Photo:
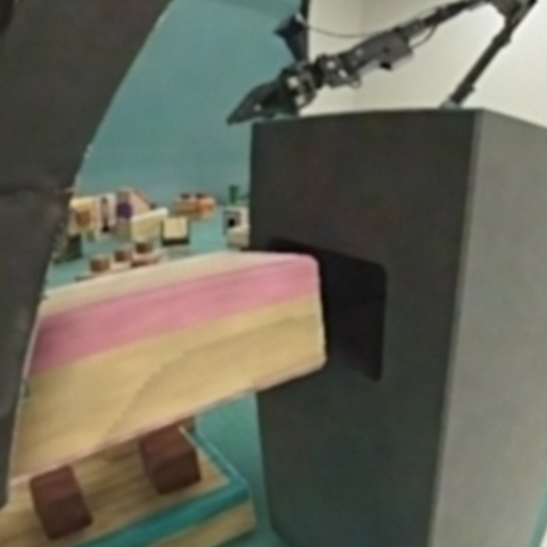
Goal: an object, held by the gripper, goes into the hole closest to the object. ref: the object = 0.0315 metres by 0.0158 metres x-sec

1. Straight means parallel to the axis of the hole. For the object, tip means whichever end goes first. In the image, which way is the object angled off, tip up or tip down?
Tip up

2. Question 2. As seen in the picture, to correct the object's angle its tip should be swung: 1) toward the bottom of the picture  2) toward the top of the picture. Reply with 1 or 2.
1

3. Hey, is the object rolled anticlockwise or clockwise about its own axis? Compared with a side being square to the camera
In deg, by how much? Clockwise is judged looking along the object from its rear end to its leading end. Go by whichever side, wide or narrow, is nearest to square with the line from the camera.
13° clockwise

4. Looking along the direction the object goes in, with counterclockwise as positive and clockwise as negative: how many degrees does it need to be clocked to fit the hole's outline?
-7°

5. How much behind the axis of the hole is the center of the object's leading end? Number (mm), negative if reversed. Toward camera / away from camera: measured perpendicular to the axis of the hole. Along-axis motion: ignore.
1.6

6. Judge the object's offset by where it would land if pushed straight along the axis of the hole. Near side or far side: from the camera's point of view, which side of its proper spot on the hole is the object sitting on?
Far side
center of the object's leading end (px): [267, 300]
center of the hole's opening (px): [316, 300]
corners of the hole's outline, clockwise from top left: [266, 233], [388, 266], [381, 384], [267, 324]
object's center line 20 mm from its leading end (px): [152, 331]
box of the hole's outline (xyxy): [266, 233, 388, 384]
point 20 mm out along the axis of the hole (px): [208, 324]
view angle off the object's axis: 62°
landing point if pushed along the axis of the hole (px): [309, 292]
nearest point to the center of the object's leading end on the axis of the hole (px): [274, 309]
